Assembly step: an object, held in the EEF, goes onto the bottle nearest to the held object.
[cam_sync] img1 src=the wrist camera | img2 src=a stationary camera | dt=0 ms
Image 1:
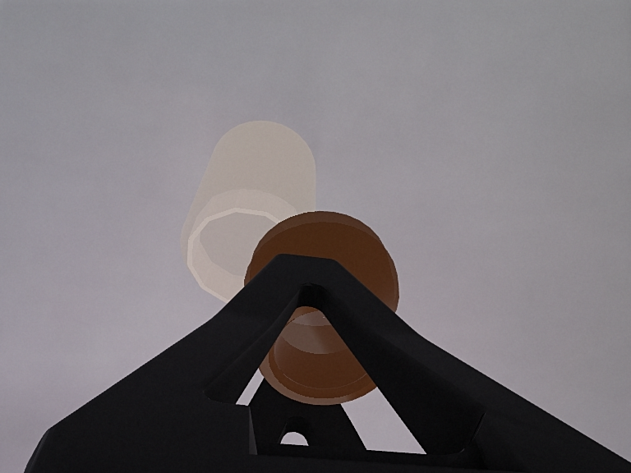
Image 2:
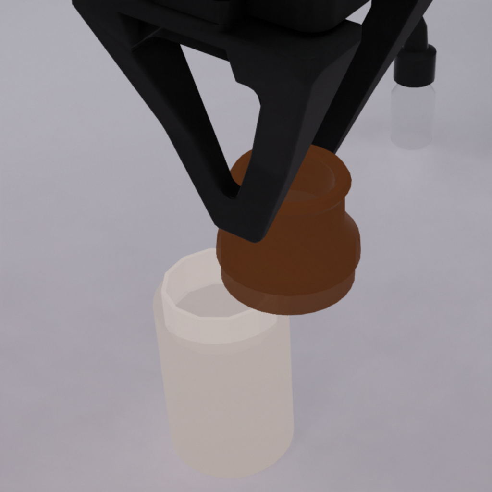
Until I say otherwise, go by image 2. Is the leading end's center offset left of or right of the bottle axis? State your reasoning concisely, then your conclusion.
Leading end at (287, 270), bottle at (219, 282)
Gap along the axis ≈ 9.3 mm
Pushed straight on, it lands at (288, 295)
Its miss has a component of 68.8 px right
Scale that way ≈ 3.38 px/mm
Offset = 68.8 / 3.38 = 20.4 mm
Final answer: Right
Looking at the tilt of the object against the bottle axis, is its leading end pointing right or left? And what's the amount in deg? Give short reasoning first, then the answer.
Leading end at (287, 270)
20 mm back along its center line: (288, 214)
If it were straight, that would be at (285, 214)
The difference has a component of 3.3 px right
At about 3.62 px/mm, that's 3.3 / 3.62 = 0.9 mm
Its rear end leans asin(0.9 / 20) = 3° that way, so its leading end points left
Final answer: Left, 3°
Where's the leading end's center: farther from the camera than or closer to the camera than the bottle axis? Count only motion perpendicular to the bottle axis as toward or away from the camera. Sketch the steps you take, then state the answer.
Image 2: leading end at (287, 270), bottle at (219, 282)
Image 1: leading end at (319, 272), bottle at (245, 260)
Let g be the gap along the axis, d the offset away from image 2's camera, and s the offset to the right in image 2
s ≈ 20.3 mm
In image 2 it looks 1.7 mm out along the axis: 0.78 g + 0.63 d - 0.02 s = 1.7
In image 1 it looks -0.5 mm out along the axis: 0.56 g - 0.63 d - 0.53 s = -0.5
Solving: g = 9.2 mm, d = -8.1 mm
Final answer: Closer
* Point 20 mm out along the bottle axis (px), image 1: (237, 302)
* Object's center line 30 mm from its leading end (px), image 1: (326, 344)
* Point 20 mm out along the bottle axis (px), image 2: (214, 228)
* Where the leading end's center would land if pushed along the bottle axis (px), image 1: (319, 253)
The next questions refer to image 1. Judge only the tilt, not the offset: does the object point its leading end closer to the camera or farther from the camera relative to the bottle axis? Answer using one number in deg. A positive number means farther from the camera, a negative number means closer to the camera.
1
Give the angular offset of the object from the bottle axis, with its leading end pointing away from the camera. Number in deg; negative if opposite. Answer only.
1
